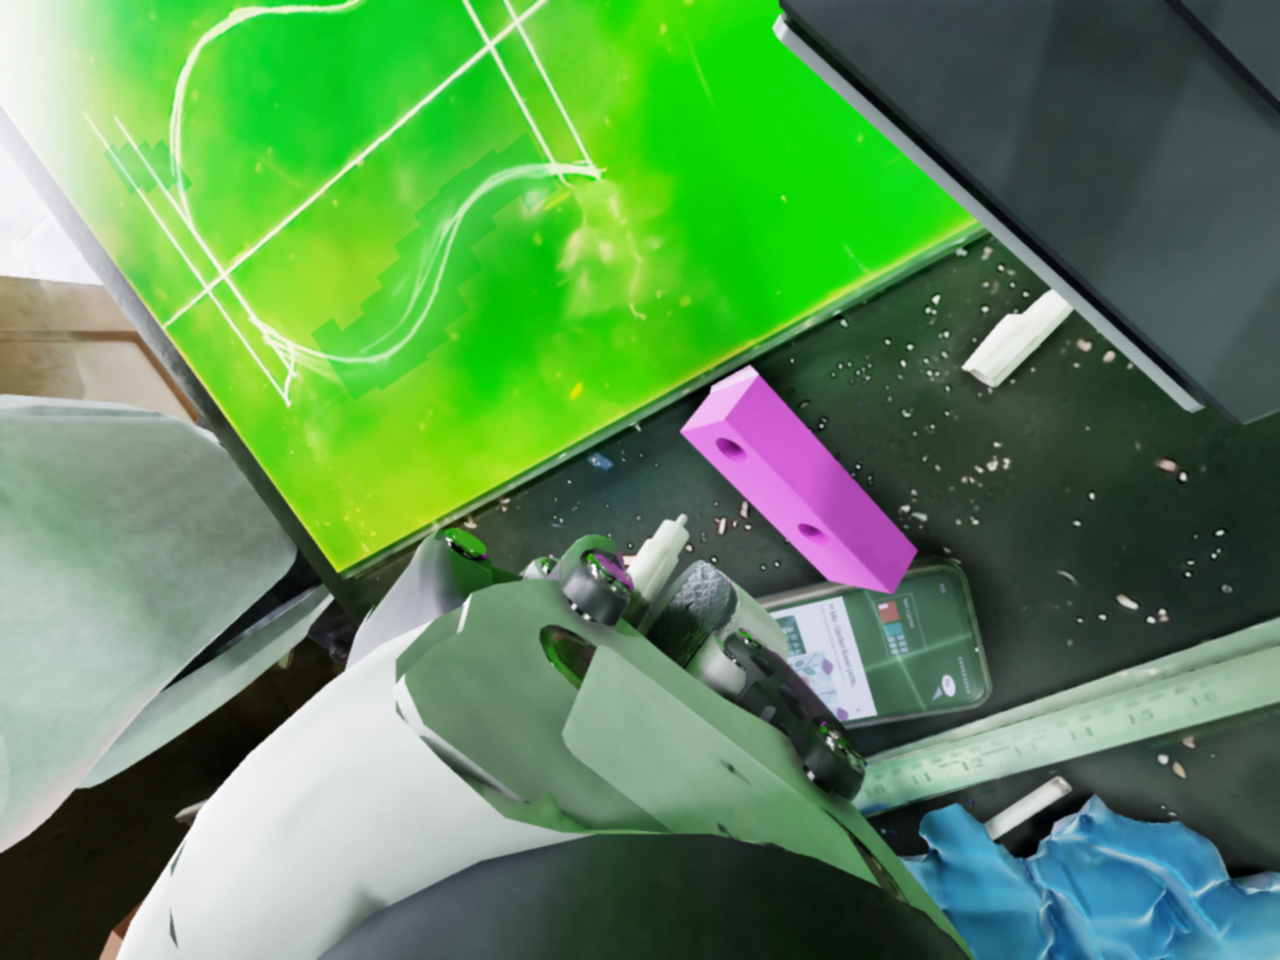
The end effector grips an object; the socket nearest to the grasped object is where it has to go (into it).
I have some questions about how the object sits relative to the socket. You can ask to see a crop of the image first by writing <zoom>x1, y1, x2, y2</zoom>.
<zoom>570, 420, 790, 640</zoom>
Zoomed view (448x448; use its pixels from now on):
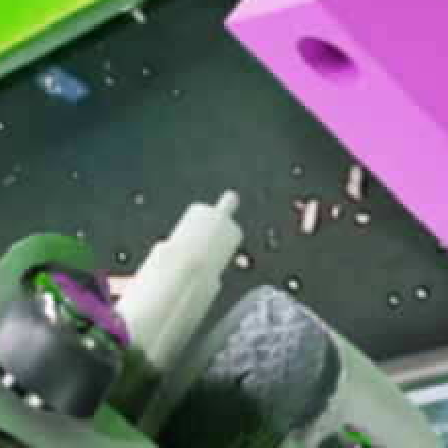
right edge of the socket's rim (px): [361, 86]
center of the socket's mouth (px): [329, 63]
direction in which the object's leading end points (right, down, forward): [0.53, -0.74, 0.41]
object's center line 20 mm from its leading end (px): [171, 291]
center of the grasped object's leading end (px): [234, 193]
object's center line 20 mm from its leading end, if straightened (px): [162, 290]
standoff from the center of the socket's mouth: 27.9 mm
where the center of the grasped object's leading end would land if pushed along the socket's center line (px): [328, 68]
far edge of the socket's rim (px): [320, 75]
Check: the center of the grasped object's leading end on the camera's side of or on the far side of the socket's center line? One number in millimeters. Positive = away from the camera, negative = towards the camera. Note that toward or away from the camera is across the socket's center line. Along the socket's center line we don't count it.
2.2
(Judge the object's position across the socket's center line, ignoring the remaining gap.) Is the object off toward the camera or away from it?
away
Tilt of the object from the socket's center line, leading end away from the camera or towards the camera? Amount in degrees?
8° away
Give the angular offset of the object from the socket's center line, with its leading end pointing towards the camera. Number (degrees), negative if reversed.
-8
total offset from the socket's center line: 2.2 mm
